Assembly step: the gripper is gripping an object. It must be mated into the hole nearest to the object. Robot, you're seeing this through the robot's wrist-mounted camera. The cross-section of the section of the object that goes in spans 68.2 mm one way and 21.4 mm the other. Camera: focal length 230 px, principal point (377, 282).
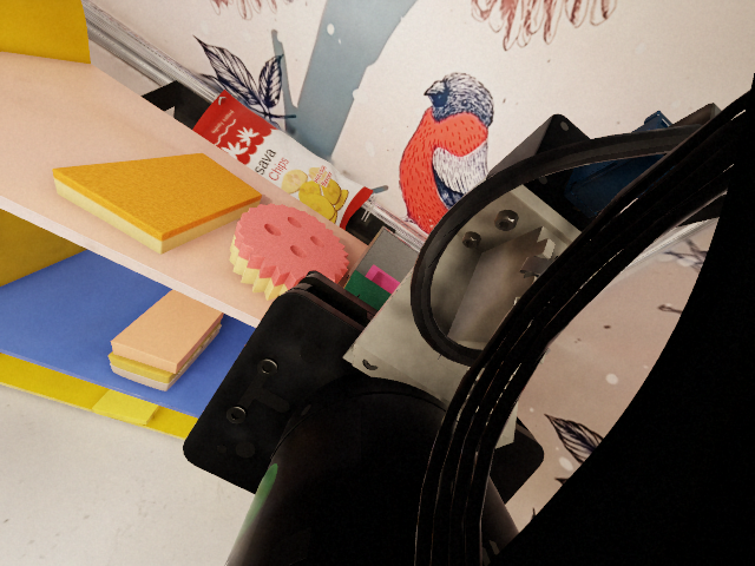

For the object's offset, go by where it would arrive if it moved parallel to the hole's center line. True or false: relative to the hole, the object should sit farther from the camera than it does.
True
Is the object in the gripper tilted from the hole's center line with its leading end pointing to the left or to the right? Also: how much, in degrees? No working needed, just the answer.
3° right
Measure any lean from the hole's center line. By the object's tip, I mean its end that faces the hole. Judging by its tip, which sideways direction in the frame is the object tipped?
Right
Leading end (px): (377, 295)
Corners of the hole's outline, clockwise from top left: (378, 270), (430, 306), (417, 321), (366, 287)
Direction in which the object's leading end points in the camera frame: [0.05, -0.31, 0.95]
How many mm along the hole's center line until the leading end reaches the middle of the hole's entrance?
Unclear at this size: roughly 0 to 5 mm. A closer look would settle it.
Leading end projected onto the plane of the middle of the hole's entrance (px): (377, 294)
